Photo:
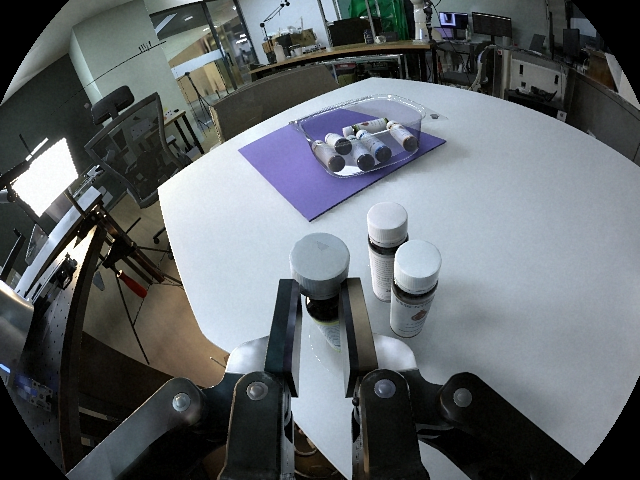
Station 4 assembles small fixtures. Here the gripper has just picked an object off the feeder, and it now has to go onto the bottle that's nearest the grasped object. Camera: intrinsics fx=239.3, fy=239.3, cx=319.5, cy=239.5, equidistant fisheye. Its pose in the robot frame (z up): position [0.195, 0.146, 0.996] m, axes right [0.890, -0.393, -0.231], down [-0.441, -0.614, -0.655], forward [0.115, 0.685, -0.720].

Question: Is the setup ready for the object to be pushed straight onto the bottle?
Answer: Not yet. Swing the object's rear end 12 degrees left and 7 degrees farther from the camera, pivoting on its lower end. Move the object 1 mm left and 4 mm farther from the camera. Then slide it straight on.
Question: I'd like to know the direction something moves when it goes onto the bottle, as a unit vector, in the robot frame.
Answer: [0.00, 0.00, -1.00]
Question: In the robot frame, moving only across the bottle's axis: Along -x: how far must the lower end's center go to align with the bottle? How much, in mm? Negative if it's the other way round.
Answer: 0
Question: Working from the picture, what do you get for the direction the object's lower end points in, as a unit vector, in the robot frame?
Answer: [-0.20, 0.13, -0.97]
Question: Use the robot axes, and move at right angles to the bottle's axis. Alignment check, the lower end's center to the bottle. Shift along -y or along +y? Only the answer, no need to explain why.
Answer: +y
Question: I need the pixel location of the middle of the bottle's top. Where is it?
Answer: (324, 289)
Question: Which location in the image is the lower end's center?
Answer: (319, 275)
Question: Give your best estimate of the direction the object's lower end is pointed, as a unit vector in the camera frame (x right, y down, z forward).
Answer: [0.00, 0.65, 0.76]
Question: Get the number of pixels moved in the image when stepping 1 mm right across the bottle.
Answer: 2.2
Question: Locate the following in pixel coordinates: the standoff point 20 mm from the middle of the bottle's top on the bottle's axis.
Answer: (312, 264)
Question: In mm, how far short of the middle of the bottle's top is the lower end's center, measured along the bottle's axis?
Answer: 17 mm
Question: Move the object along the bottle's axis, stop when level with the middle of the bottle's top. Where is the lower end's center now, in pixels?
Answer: (328, 295)
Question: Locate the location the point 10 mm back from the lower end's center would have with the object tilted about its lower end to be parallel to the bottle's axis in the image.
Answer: (313, 260)
